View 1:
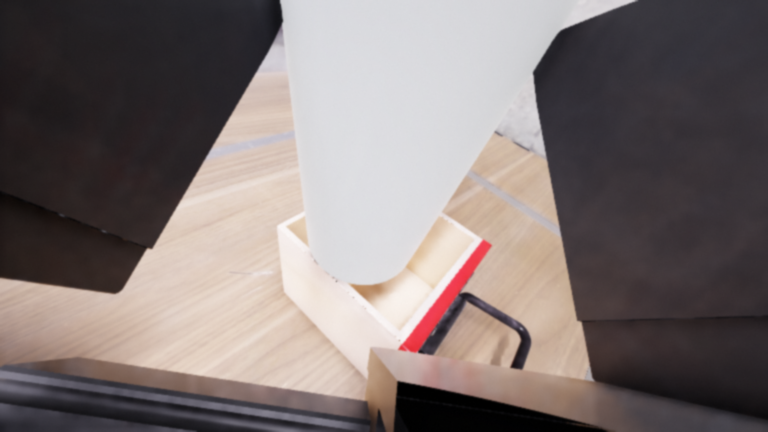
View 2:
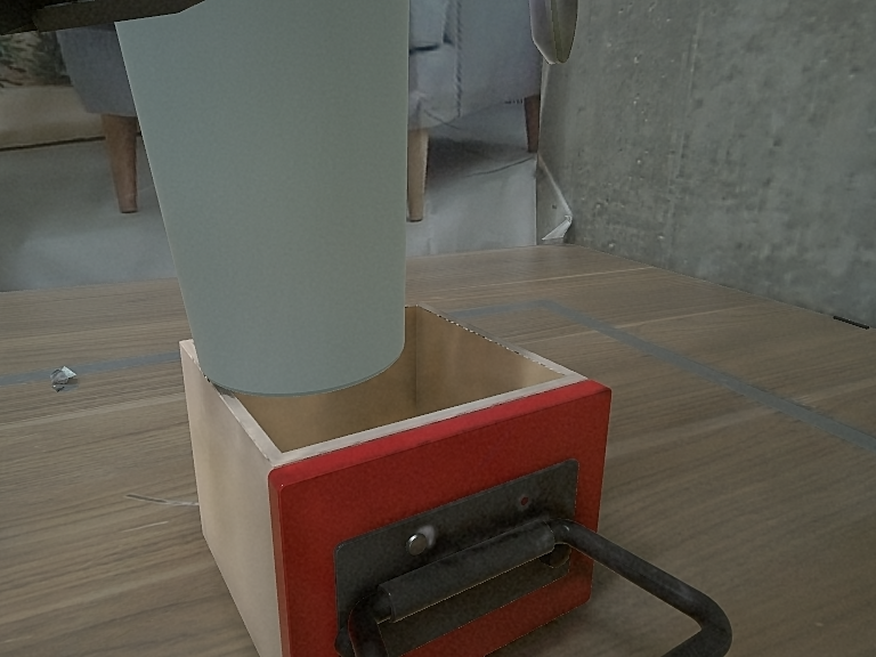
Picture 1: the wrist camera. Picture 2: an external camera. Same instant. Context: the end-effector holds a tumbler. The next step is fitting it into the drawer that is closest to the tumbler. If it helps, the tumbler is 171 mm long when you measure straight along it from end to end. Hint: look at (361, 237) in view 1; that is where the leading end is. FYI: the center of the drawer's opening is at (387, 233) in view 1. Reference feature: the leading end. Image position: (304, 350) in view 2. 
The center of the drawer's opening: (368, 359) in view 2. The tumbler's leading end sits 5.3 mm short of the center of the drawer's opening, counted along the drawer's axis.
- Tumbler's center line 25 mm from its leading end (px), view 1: (367, 214)
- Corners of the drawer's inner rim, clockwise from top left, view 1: (284, 226), (379, 174), (474, 239), (399, 332)
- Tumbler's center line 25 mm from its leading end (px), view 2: (297, 284)
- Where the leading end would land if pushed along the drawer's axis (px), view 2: (305, 364)
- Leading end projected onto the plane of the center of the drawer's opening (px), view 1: (360, 242)
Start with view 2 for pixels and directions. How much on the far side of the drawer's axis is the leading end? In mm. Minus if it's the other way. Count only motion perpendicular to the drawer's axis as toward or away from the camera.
-2
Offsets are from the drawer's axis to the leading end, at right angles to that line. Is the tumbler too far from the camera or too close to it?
Too close to the camera, by 2 mm.
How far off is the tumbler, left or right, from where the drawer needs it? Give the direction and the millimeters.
23 mm left
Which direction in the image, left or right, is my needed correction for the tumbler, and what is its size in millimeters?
Right, 23 mm
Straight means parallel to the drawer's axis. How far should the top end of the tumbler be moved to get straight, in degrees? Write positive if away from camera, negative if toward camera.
+4°
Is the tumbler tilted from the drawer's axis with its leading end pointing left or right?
Right
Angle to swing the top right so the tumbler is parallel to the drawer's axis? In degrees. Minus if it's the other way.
3
